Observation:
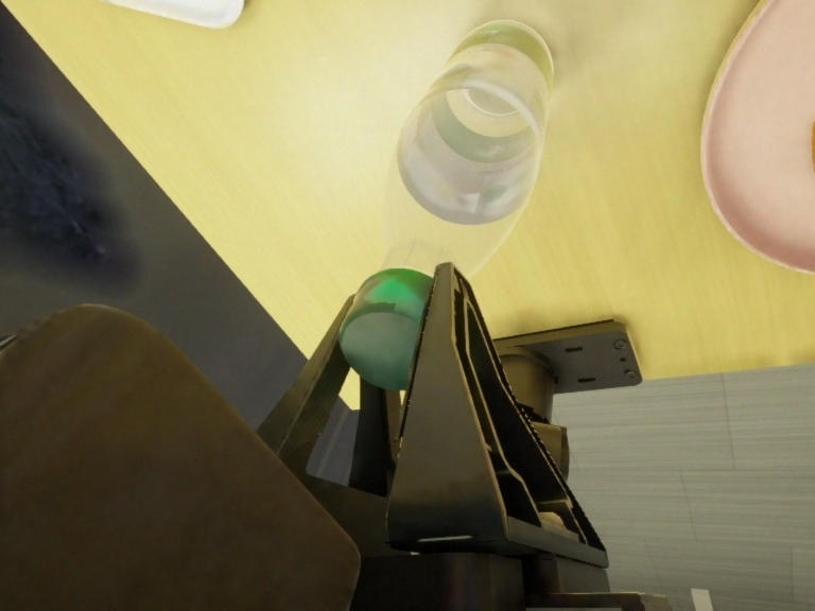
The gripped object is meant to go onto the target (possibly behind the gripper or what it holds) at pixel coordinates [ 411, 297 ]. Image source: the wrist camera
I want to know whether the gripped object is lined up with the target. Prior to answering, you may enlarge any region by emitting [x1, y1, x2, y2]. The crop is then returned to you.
[330, 220, 490, 380]
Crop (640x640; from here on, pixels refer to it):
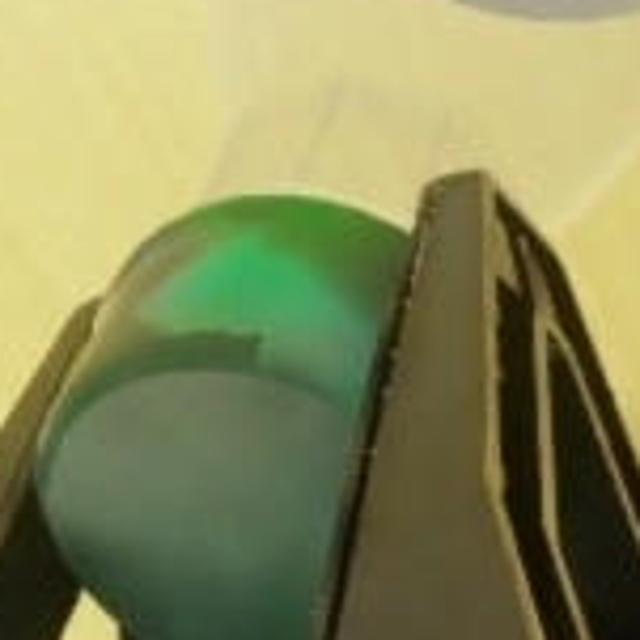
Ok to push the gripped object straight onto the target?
Not yet. Tilt the gripped object's rear end 8.7° away from the camera, pivoting on its leading end. Shift the gripped object 2 mm towards the camera. Then guide it straight on.
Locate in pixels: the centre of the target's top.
[325, 312]
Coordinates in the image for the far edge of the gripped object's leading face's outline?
[242, 527]
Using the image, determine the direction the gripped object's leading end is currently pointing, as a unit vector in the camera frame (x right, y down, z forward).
[0.22, -0.55, 0.80]
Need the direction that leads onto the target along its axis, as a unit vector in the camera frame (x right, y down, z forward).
[0.26, -0.66, 0.71]
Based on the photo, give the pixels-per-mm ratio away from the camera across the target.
9.4
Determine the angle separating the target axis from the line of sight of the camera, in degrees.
44.1
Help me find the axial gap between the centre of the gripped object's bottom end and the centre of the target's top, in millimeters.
5
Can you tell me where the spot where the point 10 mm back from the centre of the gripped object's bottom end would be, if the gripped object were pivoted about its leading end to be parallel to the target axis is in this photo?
[264, 473]
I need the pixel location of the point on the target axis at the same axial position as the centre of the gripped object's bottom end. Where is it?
[306, 357]
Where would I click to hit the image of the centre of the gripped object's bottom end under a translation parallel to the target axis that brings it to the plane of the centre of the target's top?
[320, 334]
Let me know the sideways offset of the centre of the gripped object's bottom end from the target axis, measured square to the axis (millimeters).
2
